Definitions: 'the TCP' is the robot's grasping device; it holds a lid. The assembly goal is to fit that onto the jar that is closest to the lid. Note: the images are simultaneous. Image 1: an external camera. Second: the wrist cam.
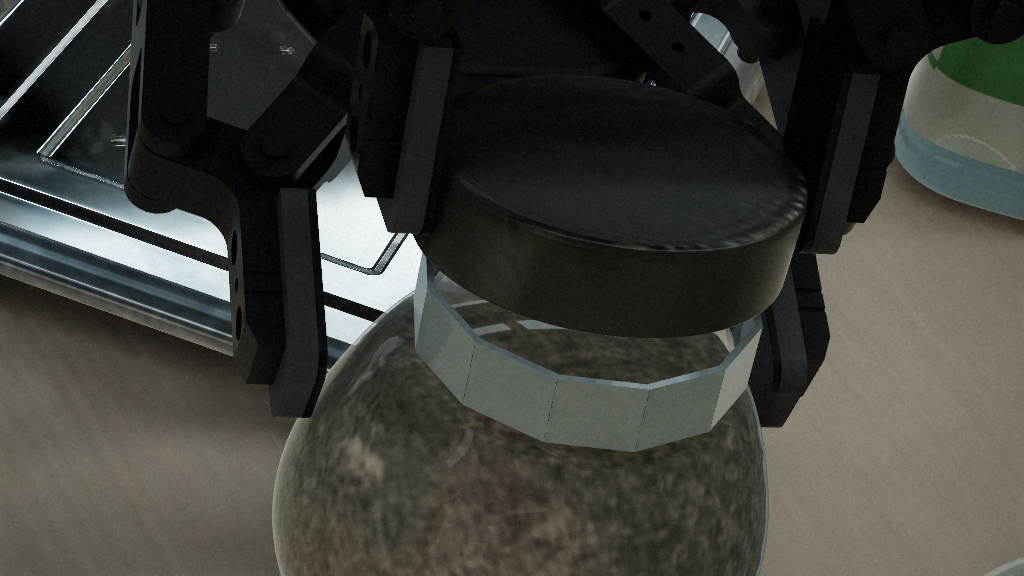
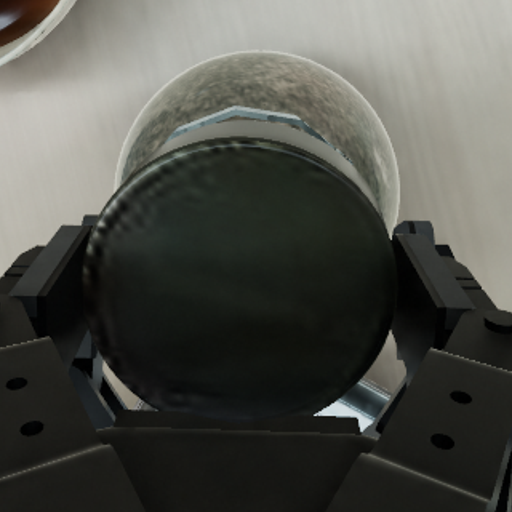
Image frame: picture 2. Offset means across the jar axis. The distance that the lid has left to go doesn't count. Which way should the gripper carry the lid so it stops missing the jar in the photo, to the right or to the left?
It should carry it to the right.
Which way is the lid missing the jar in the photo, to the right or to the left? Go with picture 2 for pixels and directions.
It's missing it to the left.
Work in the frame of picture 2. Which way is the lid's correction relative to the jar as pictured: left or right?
Right
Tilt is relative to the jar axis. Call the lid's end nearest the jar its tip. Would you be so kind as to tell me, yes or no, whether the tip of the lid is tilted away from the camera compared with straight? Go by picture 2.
No
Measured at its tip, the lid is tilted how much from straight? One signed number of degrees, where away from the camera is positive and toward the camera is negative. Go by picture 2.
-8°
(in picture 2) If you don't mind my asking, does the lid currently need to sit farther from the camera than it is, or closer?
closer
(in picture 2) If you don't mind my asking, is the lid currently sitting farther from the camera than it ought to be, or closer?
farther
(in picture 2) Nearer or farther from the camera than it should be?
farther
